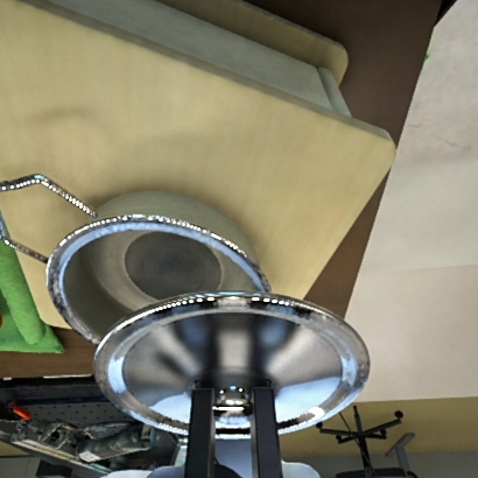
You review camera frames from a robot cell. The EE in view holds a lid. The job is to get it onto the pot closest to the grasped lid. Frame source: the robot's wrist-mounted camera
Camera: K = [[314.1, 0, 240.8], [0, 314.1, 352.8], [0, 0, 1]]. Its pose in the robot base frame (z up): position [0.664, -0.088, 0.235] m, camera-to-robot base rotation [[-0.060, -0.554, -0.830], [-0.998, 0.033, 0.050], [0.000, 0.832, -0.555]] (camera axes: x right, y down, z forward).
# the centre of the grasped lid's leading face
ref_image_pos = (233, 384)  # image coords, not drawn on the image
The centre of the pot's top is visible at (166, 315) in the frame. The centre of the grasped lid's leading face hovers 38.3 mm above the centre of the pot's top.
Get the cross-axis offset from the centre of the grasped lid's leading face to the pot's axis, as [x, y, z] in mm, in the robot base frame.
[-2.5, 31.5, 0.0]
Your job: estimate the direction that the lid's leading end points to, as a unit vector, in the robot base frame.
[-0.04, 0.02, -1.00]
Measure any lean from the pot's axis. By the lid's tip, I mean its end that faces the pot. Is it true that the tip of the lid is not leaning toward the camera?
Yes
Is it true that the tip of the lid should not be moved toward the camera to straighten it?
No
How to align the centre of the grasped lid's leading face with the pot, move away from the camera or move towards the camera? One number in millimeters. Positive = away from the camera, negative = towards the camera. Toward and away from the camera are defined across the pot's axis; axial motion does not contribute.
+10
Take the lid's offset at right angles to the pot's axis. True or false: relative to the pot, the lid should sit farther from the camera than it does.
True
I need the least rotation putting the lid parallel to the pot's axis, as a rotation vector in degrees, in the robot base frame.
[-1, -2, 0]
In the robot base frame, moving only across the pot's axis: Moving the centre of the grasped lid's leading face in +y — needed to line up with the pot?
Yes
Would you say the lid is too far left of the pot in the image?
No
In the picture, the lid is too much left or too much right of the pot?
Too much right
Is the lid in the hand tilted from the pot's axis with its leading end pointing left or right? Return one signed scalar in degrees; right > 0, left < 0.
-1
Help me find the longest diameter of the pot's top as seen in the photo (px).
234
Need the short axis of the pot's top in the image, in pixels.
148
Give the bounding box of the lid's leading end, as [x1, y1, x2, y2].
[94, 286, 367, 433]
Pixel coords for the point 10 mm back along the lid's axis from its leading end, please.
(233, 408)
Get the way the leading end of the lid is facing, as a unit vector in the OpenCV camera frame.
[-0.02, -0.81, 0.59]
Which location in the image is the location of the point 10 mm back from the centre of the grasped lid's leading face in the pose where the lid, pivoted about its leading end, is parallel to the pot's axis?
(232, 409)
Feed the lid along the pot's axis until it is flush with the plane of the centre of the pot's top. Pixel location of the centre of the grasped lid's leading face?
(234, 308)
